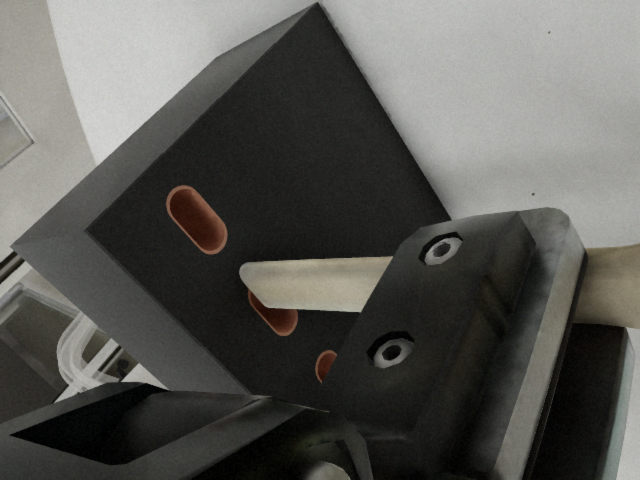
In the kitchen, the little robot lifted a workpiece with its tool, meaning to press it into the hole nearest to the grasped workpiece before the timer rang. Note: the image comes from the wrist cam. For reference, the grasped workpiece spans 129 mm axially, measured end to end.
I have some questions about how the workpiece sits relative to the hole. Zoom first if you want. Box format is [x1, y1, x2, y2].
[160, 130, 420, 390]
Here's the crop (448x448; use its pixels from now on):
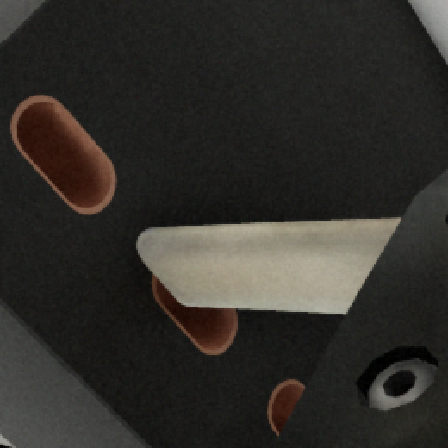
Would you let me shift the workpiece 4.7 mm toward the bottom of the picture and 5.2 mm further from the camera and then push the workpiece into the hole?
Yes. It's already straight, so go ahead.
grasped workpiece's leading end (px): (166, 267)
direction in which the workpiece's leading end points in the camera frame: [-0.67, 0.05, 0.74]
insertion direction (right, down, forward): [-0.68, 0.07, 0.73]
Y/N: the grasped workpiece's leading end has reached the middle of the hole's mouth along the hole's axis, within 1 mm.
yes
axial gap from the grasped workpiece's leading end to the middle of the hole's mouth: 0.2 mm
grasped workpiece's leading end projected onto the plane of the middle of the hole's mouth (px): (165, 267)
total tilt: 1 deg
